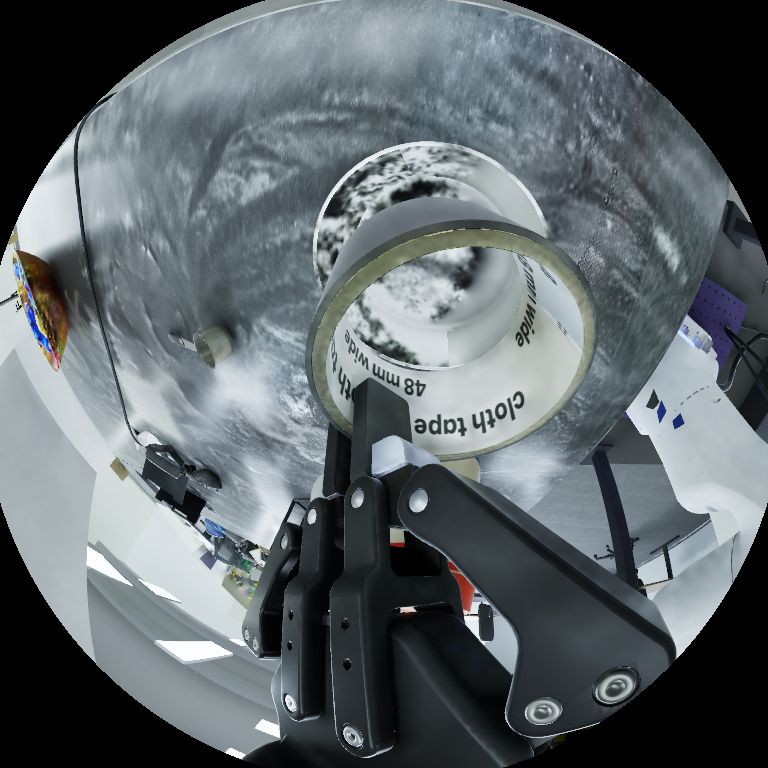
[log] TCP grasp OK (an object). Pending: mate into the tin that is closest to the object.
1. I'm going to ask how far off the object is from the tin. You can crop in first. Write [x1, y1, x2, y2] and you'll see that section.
[260, 20, 710, 470]
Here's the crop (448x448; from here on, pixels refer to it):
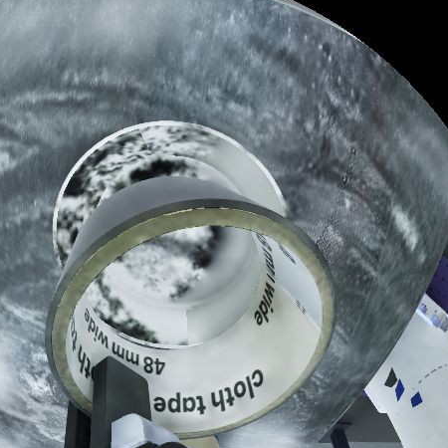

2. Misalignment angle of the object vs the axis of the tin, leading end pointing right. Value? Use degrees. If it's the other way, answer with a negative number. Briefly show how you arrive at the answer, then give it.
Leading end at (175, 280)
30 mm back along its center line: (190, 320)
If it were straight, that would be at (170, 312)
The difference has a component of 22.4 px right
At about 3.05 px/mm, that's 22.4 / 3.05 = 7.3 mm
Its back end leans asin(7.3 / 30) = 14° that way, so its leading end points left
Final answer: -14

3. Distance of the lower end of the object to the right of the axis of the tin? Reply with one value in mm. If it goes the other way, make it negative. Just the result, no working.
6.4

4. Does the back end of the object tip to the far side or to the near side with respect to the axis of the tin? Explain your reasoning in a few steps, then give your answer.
Leading end at (175, 280)
30 mm back along its center line: (190, 320)
If it were straight, that would be at (170, 312)
The difference has a component of 4.3 px to the far side
At about 2.7 px/mm, that's 4.3 / 2.7 = 1.6 mm
Its back end leans asin(1.6 / 30) = 3° that way, so its leading end points to the near side
Final answer: far side

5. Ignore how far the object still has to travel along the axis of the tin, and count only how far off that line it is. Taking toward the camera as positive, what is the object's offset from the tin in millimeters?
-9.7 mm
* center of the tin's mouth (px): (168, 244)
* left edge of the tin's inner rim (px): (56, 225)
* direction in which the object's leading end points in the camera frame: [-0.01, -0.68, 0.73]
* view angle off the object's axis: 28°
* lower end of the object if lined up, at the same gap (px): (165, 255)
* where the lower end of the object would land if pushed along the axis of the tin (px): (177, 266)
